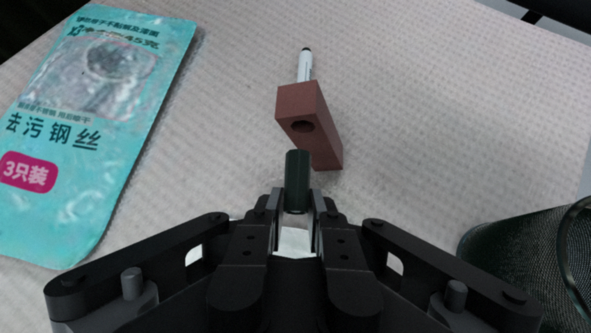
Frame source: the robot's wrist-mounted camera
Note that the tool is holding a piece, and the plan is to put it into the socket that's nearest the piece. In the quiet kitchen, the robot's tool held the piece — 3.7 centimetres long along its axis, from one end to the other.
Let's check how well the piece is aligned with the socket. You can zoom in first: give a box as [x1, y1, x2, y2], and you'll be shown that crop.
[230, 90, 390, 250]
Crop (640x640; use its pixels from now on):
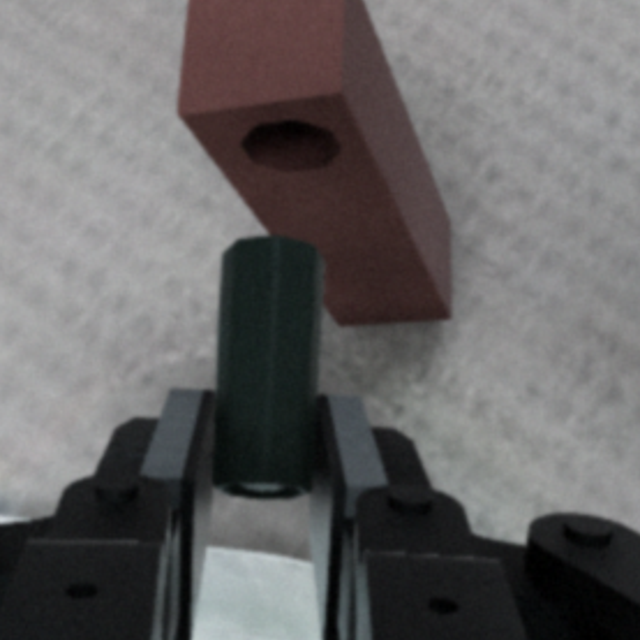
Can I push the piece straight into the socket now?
No. Shift the piece 1.8 mm right and 6.5 mm to the far side. Then push it straight in.
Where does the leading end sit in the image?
(273,256)
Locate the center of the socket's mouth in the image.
(291,147)
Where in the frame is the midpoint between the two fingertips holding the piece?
(261,470)
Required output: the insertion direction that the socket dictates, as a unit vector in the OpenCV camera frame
[0.06, -0.93, 0.37]
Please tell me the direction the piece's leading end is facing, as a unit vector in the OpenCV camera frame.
[0.05, -0.93, 0.37]
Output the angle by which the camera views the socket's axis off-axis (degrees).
59.7°
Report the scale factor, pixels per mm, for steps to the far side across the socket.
3.0
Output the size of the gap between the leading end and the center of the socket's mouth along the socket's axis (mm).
23.3 mm
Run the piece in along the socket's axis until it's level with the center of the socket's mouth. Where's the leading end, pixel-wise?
(281,126)
